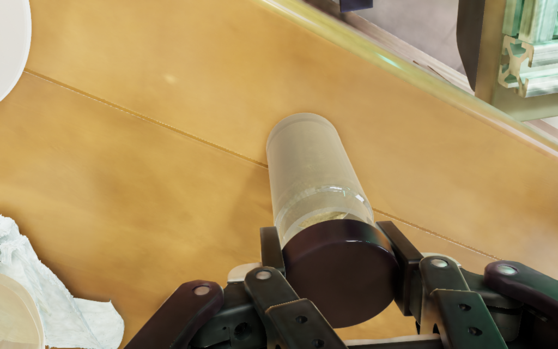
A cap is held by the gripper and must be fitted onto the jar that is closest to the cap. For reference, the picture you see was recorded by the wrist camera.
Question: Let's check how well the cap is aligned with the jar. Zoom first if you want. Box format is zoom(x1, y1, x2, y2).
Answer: zoom(250, 130, 450, 330)
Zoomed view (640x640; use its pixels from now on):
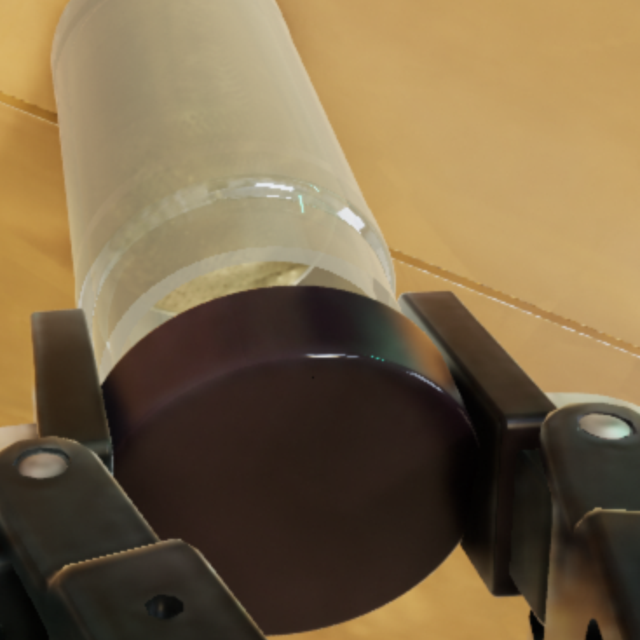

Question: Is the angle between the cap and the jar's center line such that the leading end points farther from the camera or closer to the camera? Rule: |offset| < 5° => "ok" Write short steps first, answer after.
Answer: If it were straight, the cap would be seen about 46° from end-on
It's seen about 45° from end-on
Its back end leans 46 - 45 = 1° closer to the camera, so its leading end points farther from the camera
Answer: ok

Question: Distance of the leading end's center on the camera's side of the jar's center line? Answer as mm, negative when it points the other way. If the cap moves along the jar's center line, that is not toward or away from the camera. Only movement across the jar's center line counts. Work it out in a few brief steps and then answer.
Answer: Leading end at (269, 431), jar at (255, 374)
Gap along the axis ≈ 7.3 mm
Pushed straight on, it lands at (258, 390)
Its miss has a component of 16.1 px farther from the camera
Scale that way ≈ 6.04 px/mm
Offset = 16.1 / 6.04 = 2.7 mm
Answer: -2.7

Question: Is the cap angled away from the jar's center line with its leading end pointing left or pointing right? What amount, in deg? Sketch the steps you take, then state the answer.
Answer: Leading end at (269, 431)
10 mm back along its center line: (286, 495)
If it were straight, that would be at (286, 495)
The difference has a component of 0.4 px right
At about 8.95 px/mm, that's 0.4 / 8.95 = 0.0 mm
Its back end leans asin(0.0 / 10) = 0° that way
Answer: 0°
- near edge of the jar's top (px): (222, 252)
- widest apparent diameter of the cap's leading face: 373 px
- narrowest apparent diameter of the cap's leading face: 270 px
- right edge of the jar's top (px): (410, 334)
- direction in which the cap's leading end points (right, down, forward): [-0.08, -0.52, 0.85]
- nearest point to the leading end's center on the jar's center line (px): (266, 415)
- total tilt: 0°
